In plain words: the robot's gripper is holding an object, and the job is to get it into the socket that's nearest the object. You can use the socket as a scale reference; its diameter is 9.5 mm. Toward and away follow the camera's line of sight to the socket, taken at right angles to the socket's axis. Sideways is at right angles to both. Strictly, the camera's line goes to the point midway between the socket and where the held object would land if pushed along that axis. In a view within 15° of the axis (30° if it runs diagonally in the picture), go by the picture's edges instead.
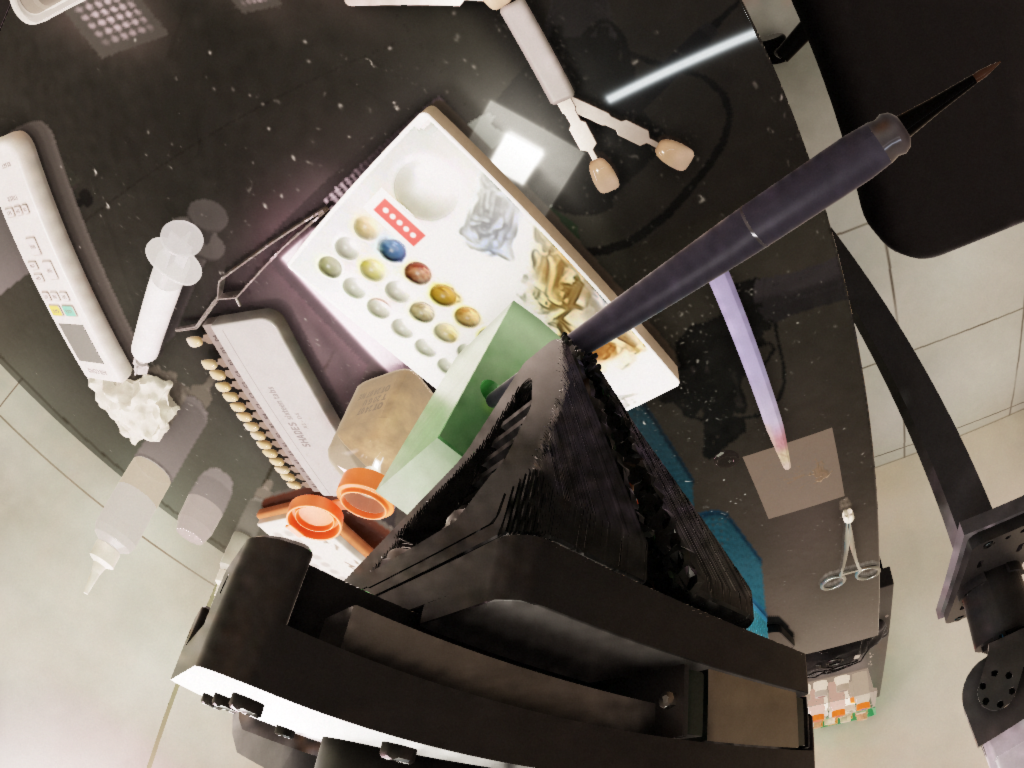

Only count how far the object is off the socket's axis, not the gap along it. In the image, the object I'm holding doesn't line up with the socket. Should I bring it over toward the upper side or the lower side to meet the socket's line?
upper
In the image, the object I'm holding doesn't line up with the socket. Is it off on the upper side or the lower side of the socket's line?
lower
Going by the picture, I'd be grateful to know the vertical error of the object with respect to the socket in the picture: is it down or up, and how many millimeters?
Down, 1.9 mm
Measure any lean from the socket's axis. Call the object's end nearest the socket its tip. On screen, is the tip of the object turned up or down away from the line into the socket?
up
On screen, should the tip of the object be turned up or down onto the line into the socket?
down
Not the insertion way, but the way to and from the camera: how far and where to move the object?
4.8 mm farther from the camera
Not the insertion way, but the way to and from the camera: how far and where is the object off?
4.8 mm too close to the camera
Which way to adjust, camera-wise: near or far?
Far.
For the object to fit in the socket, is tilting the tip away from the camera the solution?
No
